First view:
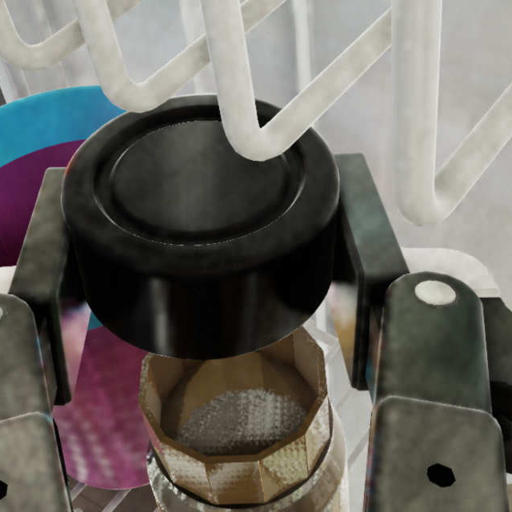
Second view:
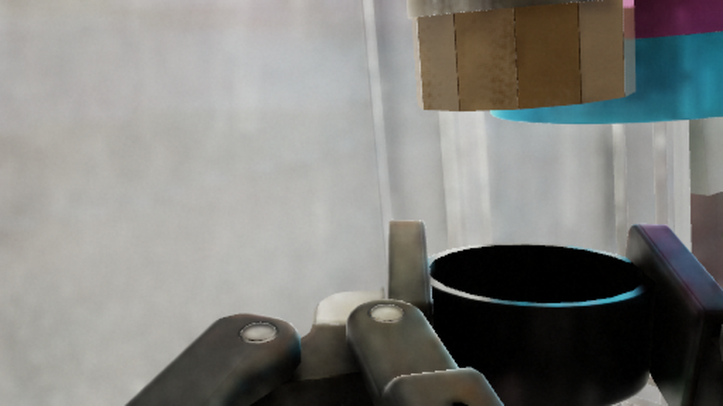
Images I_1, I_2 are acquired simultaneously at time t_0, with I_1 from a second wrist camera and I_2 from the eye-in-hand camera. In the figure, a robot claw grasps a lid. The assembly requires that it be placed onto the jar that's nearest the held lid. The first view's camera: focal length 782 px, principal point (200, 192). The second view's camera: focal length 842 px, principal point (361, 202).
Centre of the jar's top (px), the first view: (230, 375)
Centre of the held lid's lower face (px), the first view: (206, 256)
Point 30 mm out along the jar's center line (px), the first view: (211, 273)
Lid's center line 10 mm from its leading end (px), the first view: (202, 214)
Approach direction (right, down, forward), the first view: [0.13, 0.74, 0.65]
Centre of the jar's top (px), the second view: (524, 99)
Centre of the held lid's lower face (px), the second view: (533, 270)
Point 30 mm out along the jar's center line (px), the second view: (531, 261)
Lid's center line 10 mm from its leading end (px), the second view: (532, 320)
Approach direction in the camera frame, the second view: [-0.08, -0.97, -0.21]
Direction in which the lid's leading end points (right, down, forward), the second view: [-0.02, -0.98, -0.20]
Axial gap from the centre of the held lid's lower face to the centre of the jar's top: 0.032 m
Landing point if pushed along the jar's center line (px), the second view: (525, 98)
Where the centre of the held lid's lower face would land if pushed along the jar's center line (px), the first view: (227, 368)
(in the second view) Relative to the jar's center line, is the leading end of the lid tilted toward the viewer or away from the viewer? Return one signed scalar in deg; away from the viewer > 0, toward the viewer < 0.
1
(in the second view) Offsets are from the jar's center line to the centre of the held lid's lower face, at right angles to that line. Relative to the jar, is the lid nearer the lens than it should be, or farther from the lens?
Farther
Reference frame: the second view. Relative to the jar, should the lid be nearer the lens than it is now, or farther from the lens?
Nearer
